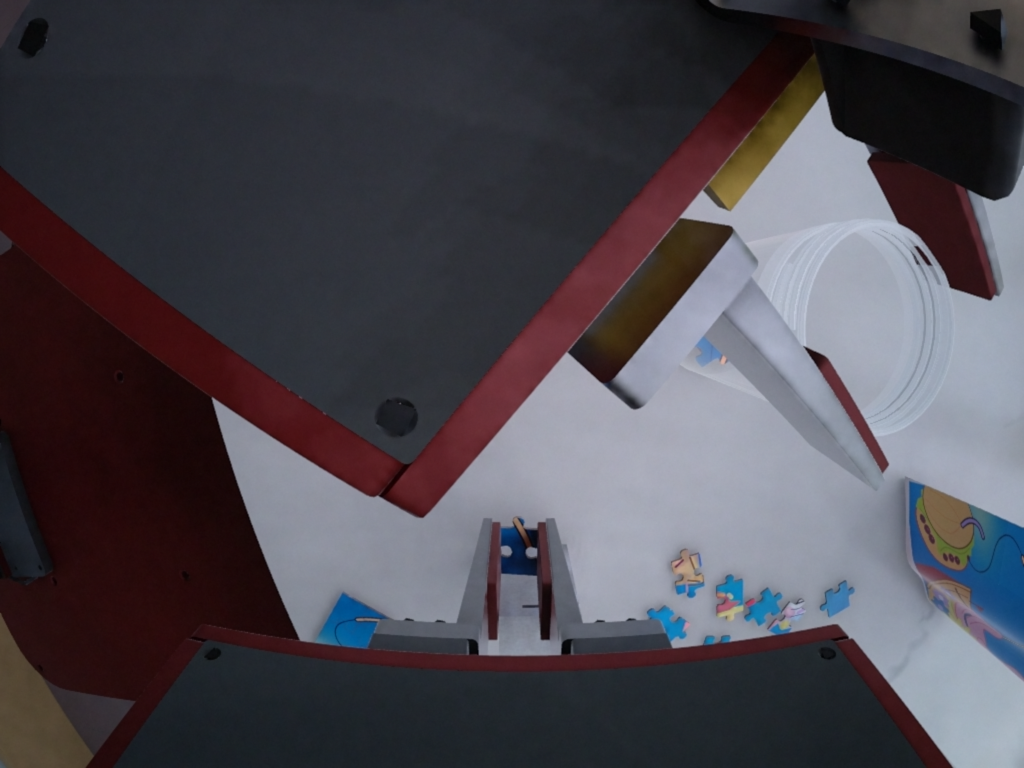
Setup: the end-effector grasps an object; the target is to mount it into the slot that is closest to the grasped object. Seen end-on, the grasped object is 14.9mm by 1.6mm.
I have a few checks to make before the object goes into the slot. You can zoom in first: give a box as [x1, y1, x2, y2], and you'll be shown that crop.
[450, 500, 590, 640]
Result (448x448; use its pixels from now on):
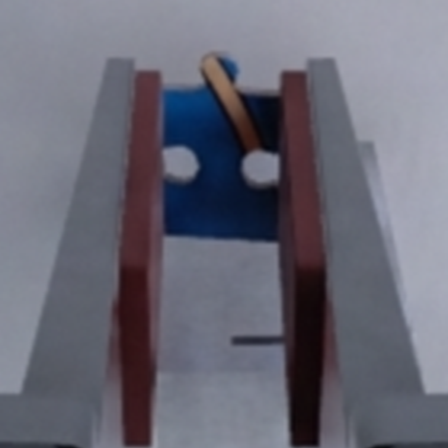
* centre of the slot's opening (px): (297, 339)
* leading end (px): (220, 237)
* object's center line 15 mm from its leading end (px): (220, 128)
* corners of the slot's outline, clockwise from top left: (231, 335), (363, 332), (364, 342), (231, 345)
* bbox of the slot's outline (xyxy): [231, 332, 364, 345]
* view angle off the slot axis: 57 degrees
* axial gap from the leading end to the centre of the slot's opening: 9.8 mm
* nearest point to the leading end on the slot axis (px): (298, 269)
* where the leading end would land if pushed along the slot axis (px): (221, 305)

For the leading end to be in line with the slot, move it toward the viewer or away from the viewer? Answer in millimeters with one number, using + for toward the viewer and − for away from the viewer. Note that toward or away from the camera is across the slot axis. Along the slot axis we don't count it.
8.0

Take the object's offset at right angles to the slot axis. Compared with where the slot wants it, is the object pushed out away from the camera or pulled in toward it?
Pushed out

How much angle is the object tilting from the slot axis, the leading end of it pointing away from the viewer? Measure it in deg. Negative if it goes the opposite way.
3

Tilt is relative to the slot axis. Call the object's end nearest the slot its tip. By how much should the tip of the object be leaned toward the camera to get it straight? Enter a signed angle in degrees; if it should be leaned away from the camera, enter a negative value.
3°

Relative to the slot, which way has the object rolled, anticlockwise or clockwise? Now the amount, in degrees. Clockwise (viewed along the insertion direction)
8 degrees clockwise

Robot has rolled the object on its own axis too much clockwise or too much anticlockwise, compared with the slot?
clockwise

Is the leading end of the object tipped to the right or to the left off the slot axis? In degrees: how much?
1 degree left

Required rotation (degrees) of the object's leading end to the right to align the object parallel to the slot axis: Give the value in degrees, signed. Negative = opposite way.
1

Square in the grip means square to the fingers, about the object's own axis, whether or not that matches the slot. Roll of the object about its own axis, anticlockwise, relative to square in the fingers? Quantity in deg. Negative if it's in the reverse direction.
-7
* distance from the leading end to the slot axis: 12.1 mm
